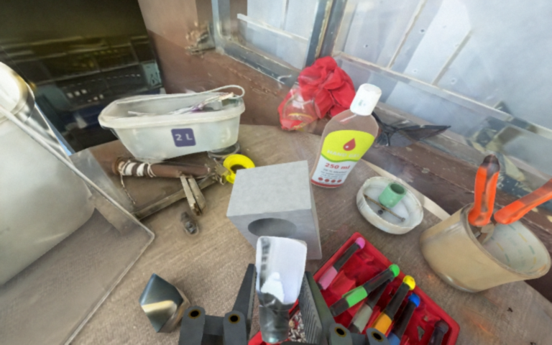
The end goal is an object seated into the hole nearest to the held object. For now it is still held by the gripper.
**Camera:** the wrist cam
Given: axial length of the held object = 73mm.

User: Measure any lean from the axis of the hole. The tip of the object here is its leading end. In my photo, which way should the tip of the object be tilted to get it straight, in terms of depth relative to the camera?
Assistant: Away from the camera

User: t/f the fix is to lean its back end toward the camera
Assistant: true

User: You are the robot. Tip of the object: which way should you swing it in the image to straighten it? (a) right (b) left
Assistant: b

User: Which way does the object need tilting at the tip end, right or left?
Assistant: Left

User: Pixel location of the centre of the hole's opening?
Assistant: (272, 229)

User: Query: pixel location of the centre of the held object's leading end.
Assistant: (282, 239)

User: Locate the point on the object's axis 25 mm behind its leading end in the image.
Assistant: (279, 270)

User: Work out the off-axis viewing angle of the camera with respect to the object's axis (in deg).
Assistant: 86.2

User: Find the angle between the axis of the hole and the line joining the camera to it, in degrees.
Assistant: 64.6

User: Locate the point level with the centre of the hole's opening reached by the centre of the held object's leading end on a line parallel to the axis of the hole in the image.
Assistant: (282, 230)

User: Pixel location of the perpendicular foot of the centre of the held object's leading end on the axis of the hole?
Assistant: (271, 237)
